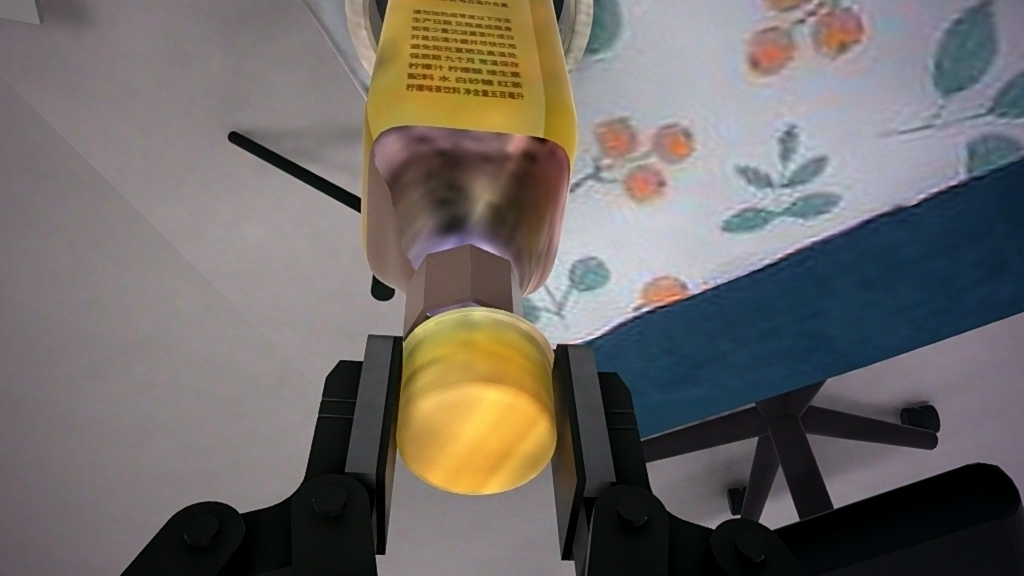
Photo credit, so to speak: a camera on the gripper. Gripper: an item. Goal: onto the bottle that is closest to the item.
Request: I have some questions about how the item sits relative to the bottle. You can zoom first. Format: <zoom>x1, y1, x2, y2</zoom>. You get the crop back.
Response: <zoom>320, 190, 600, 470</zoom>
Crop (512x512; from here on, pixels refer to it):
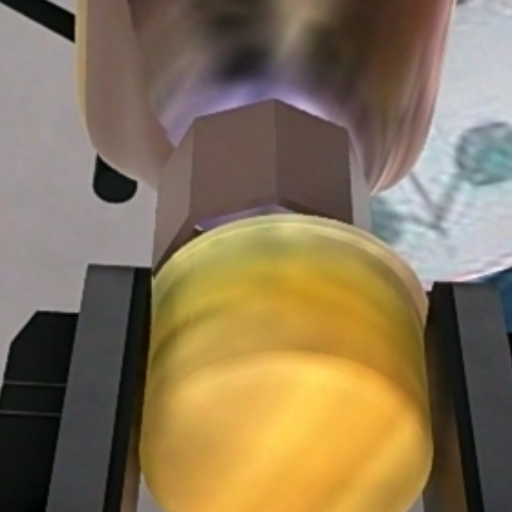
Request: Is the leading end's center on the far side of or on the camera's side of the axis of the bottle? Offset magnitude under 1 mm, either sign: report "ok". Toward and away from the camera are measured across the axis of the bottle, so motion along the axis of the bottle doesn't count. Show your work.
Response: Leading end at [287, 322], bottle at [264, 280]
Gap along the axis ≈ 9.2 mm
Pushed straight on, it lands at [286, 268]
Its miss has a component of 11.8 px towards the camera
Scale that way ≈ 6.21 px/mm
Offset = 11.8 / 6.21 = 1.9 mm
Answer: camera's side
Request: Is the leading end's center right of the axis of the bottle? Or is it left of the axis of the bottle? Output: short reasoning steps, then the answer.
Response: Leading end at [287, 322], bottle at [264, 280]
Gap along the axis ≈ 9.2 mm
Pushed straight on, it lands at [286, 268]
Its miss has a component of 22.7 px right
Scale that way ≈ 8.41 px/mm
Offset = 22.7 / 8.41 = 2.7 mm
Answer: right
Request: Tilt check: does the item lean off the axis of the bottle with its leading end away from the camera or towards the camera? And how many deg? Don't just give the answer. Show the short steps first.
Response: Leading end at [287, 322]
20 mm back along its center line: [287, 454]
If it were straight, that would be at [288, 456]
The difference has a component of 2.0 px towards the camera
At about 6.39 px/mm, that's 2.0 / 6.39 = 0.3 mm
Its back end leans asin(0.3 / 20) = 1° that way, so its leading end points away from the camera
Answer: away, 1°
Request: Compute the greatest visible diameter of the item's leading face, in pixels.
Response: 286 px
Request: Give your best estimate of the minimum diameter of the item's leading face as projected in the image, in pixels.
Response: 208 px
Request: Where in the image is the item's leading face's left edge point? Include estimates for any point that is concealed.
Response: [143, 322]
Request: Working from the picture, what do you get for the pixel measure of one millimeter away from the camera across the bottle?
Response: 6.2
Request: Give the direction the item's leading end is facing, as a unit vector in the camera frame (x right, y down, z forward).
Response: [-0.03, -0.62, 0.79]
